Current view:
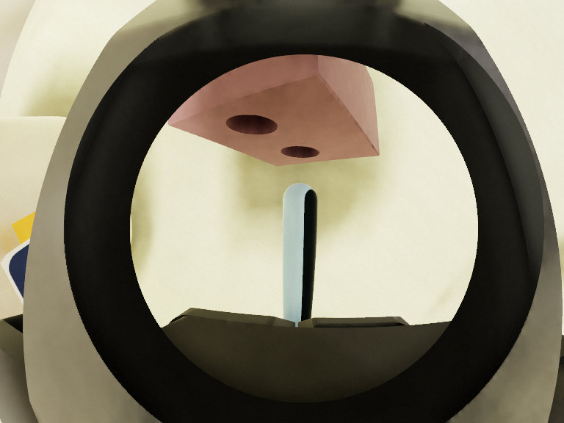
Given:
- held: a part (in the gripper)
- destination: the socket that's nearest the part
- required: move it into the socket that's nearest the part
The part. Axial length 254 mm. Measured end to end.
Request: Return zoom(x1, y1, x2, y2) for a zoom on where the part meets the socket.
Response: zoom(180, 80, 430, 330)
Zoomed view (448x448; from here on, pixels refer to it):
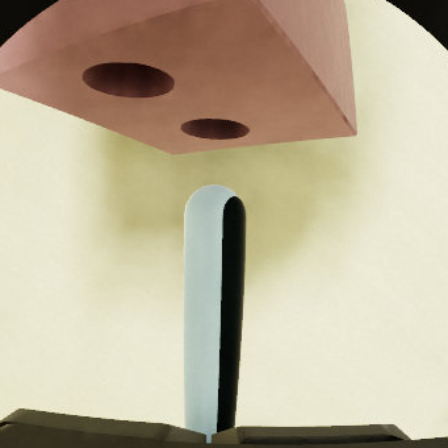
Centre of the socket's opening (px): (215, 129)
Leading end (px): (215, 185)
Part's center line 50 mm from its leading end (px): (206, 409)
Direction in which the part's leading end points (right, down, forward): [0.04, -0.99, 0.15]
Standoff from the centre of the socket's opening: 1.4 cm
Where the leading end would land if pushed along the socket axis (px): (216, 124)
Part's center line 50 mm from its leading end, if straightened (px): (210, 405)
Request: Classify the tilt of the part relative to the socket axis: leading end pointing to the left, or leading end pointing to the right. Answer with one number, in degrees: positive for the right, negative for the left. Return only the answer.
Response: 0.9
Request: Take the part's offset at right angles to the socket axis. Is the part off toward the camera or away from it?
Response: toward
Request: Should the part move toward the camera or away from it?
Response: away
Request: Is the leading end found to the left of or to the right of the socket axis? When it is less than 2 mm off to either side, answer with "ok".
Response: ok
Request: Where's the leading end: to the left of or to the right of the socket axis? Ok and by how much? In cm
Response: 0.0 cm
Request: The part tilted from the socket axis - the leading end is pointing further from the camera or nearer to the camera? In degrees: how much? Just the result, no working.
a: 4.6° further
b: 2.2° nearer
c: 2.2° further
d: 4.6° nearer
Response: a
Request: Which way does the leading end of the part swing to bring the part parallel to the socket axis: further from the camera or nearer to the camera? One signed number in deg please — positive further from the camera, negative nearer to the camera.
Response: -4.6
